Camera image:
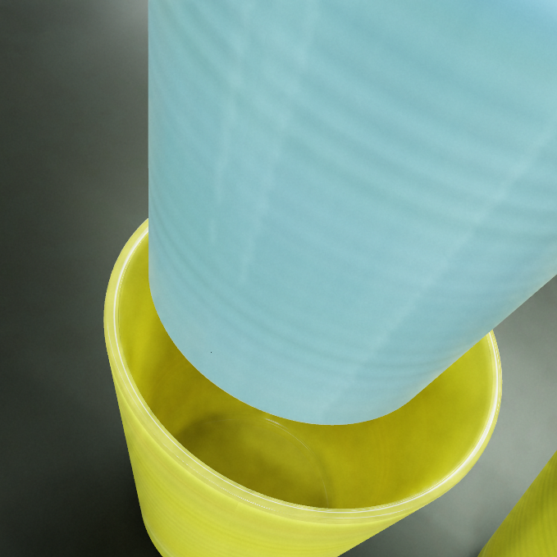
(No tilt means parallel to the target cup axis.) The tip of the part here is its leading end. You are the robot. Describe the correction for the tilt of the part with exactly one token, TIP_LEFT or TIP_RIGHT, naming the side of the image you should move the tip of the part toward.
TIP_RIGHT

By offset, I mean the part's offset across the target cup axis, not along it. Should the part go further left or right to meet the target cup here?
right

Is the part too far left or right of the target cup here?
left

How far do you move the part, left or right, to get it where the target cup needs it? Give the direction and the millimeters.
6 mm right

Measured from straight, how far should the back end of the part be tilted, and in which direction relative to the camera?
4°, toward the camera

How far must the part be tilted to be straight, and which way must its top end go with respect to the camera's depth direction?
4 degrees, top end toward the camera

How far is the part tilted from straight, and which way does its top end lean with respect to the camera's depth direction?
4 degrees, top end away from the camera
